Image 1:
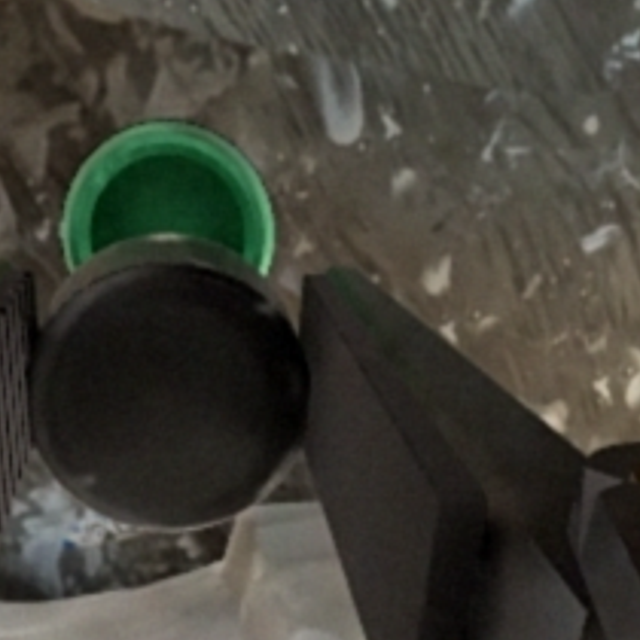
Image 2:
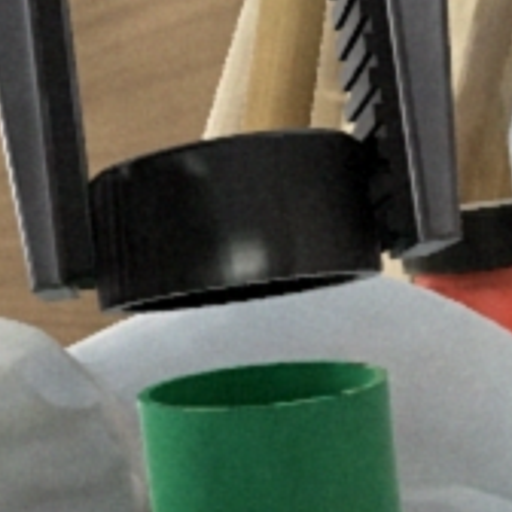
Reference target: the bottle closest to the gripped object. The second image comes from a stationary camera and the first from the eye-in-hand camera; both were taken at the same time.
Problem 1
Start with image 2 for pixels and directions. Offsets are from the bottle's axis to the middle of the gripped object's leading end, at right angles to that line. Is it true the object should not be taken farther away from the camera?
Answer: Yes

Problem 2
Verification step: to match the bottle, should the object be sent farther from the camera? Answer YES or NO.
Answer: NO

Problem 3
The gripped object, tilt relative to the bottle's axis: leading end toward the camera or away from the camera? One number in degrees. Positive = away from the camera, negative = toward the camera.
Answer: -10

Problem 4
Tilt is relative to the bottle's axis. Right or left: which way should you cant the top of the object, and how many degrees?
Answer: Right, 2 degrees

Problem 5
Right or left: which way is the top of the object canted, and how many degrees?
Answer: Left, 2 degrees
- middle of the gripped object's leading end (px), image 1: (168, 363)
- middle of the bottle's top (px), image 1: (167, 238)
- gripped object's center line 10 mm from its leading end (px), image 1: (169, 389)
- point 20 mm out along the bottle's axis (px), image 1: (165, 240)
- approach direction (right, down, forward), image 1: [-0.05, -0.30, 0.95]
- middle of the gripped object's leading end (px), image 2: (237, 294)
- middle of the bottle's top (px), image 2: (259, 383)
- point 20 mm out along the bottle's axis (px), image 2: (239, 212)
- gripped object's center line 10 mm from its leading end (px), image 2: (226, 218)
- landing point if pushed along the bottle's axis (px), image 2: (245, 361)
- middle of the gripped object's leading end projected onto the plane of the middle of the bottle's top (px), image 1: (168, 354)
